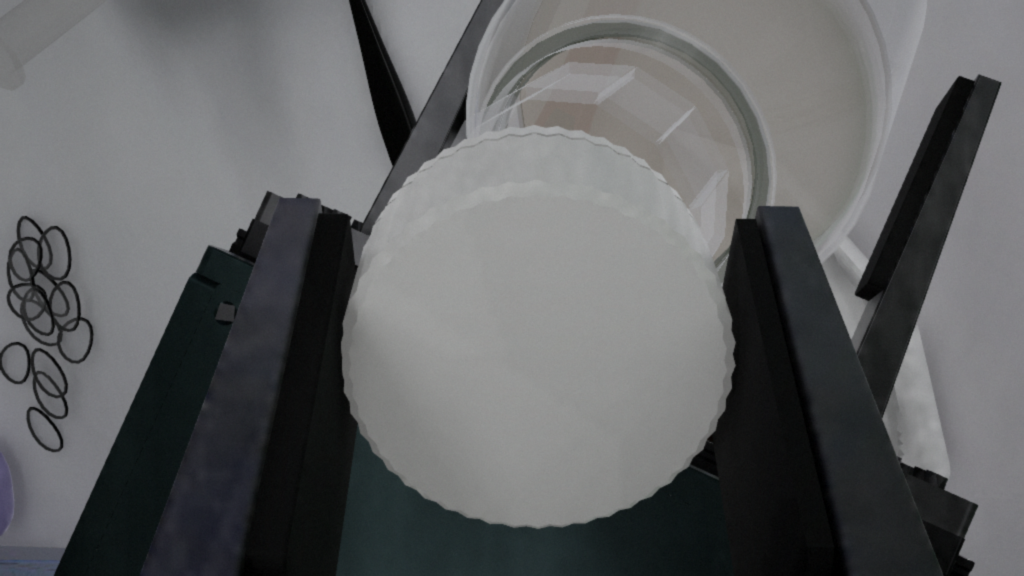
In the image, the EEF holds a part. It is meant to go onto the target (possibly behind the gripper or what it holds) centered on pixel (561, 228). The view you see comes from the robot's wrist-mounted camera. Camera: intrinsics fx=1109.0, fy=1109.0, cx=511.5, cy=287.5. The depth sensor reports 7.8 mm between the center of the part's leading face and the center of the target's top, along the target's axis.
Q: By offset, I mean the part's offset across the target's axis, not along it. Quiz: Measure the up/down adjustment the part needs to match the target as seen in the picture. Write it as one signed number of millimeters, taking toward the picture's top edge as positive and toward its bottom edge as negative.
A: +5 mm
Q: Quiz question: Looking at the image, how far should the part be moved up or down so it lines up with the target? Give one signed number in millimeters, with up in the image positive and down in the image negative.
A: +5 mm
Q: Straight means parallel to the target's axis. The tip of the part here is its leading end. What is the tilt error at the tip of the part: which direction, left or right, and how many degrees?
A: Left, 21°
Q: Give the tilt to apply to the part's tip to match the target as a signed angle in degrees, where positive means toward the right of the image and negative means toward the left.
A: +21°
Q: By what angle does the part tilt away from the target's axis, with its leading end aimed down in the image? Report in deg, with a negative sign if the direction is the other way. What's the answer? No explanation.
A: -2
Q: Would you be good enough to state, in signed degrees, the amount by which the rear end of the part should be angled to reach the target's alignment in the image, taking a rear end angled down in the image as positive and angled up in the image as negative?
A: -2°
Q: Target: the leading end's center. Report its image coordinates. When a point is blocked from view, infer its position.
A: (535, 291)
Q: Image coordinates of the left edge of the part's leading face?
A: (362, 292)
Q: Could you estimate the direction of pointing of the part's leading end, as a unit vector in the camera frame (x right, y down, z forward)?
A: [0.01, -0.42, 0.91]
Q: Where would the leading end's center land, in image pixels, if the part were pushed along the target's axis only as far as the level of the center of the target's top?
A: (558, 266)
